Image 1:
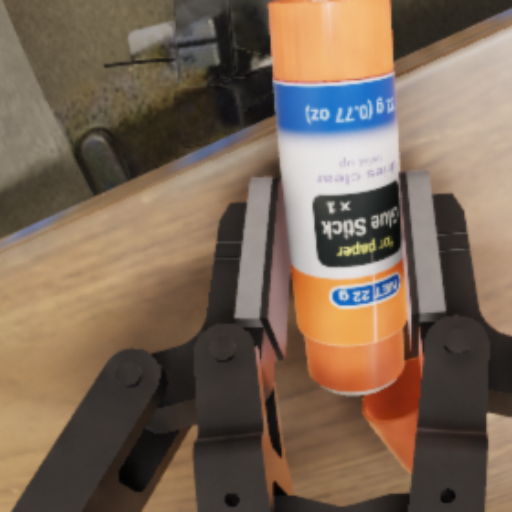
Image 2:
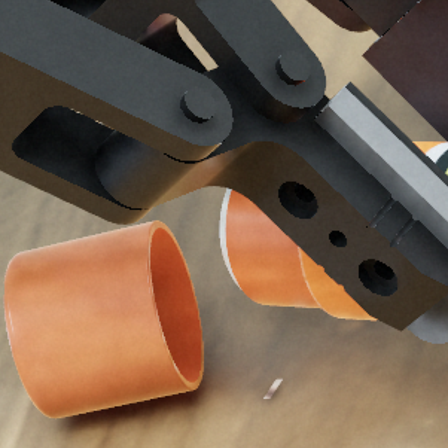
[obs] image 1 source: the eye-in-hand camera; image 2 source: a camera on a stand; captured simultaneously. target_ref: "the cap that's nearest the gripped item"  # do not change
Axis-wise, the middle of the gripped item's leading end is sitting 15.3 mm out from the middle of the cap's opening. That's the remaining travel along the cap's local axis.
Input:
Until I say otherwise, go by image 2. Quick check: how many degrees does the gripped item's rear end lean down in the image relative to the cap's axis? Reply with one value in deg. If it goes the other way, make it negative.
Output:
13
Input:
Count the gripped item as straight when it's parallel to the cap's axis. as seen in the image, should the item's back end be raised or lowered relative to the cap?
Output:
it should be raised.
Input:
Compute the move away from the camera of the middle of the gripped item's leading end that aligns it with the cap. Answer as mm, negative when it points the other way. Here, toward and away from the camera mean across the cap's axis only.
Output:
-1.6
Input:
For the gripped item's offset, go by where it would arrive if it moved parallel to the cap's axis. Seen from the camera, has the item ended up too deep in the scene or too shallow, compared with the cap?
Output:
Too deep
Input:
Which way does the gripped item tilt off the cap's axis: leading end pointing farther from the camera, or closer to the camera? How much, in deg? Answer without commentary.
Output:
farther, 23 degrees
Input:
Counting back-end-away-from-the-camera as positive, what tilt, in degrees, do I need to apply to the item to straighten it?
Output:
23 degrees
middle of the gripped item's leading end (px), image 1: (357, 372)
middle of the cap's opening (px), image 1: (404, 388)
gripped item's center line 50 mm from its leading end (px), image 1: (342, 194)
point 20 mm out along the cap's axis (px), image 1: (368, 336)
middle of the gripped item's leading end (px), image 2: (257, 225)
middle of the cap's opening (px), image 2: (176, 304)
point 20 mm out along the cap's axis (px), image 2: (297, 278)
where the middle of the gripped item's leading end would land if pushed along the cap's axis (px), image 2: (165, 246)
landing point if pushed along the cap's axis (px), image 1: (385, 412)
